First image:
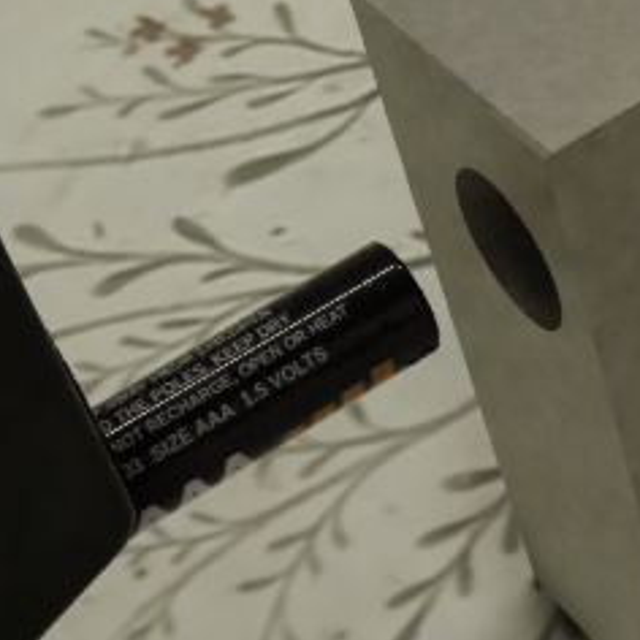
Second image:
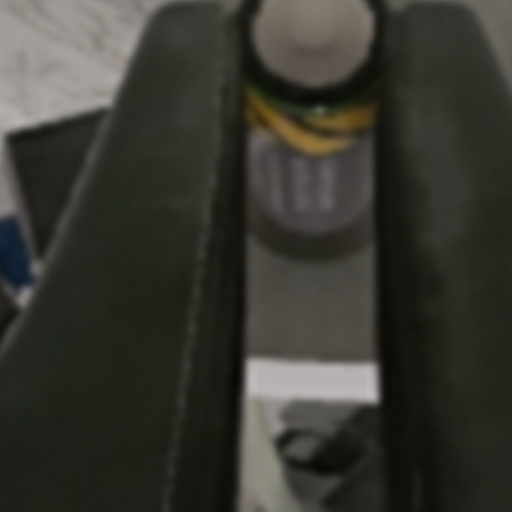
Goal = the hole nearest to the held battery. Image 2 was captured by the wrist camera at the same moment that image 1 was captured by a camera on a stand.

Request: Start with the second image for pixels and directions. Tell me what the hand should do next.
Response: It's lined up and straight, so guide it straight in.

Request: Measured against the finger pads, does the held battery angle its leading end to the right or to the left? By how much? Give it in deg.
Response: 1.0° right
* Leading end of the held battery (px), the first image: (411, 291)
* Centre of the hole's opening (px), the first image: (507, 249)
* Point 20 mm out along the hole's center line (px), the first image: (301, 373)
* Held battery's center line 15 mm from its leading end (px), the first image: (252, 387)
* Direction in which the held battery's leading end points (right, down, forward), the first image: [0.80, -0.48, 0.35]
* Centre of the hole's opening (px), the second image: (315, 181)
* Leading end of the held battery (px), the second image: (313, 178)
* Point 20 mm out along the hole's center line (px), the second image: (315, 132)
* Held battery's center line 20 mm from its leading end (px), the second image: (313, 121)
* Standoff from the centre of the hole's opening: 9.1 mm
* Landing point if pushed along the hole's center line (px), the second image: (313, 198)
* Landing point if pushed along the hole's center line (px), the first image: (504, 236)

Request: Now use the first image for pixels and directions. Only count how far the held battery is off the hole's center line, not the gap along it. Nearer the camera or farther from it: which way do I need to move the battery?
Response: Farther from it.

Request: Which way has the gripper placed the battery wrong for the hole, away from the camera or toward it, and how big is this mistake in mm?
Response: Toward the camera, 1.1 mm.

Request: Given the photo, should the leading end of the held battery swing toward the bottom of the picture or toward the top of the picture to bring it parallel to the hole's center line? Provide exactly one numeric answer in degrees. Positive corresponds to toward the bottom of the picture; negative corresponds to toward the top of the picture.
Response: 0.4
